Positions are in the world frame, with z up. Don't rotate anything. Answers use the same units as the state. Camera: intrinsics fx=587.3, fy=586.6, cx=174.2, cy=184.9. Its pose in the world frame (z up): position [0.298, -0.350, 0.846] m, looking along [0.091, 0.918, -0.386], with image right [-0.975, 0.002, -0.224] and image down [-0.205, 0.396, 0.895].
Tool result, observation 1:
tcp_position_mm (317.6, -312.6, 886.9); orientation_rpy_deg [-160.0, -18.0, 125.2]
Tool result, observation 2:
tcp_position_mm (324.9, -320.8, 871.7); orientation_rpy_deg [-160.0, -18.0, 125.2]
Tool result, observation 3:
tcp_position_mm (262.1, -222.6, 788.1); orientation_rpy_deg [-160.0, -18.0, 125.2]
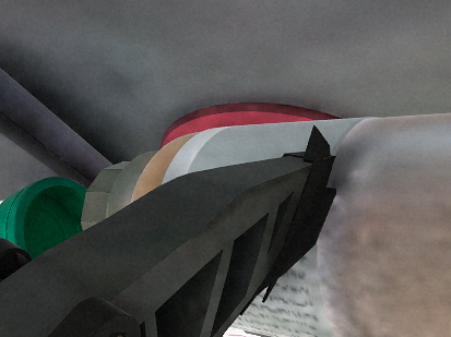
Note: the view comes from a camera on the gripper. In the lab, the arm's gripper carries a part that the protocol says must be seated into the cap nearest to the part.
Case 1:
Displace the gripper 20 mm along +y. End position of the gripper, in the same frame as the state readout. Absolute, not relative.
(262.1, -202.6, 788.1)
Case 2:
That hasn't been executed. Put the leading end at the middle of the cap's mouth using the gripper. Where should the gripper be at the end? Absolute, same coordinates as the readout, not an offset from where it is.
(281.6, -210.7, 794.7)
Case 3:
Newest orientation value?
[-160.0, -18.0, 125.2]
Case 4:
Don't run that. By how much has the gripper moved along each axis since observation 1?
(-55.5, 90.0, -98.8)
